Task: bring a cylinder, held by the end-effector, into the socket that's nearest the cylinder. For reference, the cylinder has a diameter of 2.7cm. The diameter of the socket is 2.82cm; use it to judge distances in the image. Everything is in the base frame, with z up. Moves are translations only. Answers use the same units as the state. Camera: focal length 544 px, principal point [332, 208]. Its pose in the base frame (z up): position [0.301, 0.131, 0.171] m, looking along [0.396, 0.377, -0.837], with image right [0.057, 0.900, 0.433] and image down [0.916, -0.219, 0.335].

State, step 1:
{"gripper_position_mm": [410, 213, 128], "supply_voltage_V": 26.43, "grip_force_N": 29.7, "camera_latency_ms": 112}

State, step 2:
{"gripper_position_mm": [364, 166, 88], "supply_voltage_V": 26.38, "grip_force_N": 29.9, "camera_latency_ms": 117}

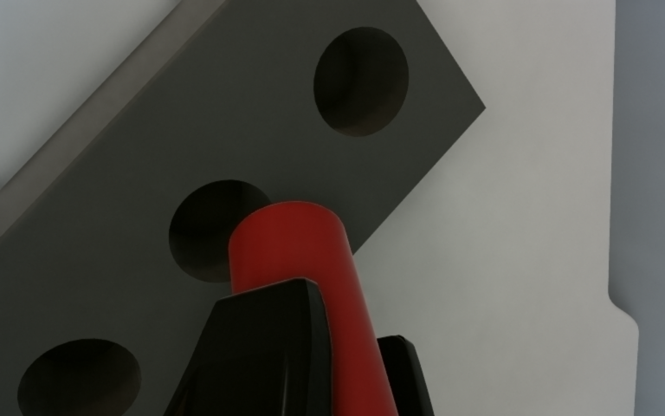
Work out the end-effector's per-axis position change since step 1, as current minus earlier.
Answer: [-46, -47, -40]

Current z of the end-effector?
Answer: 88

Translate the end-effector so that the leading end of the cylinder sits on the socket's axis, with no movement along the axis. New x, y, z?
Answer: [367, 156, 88]
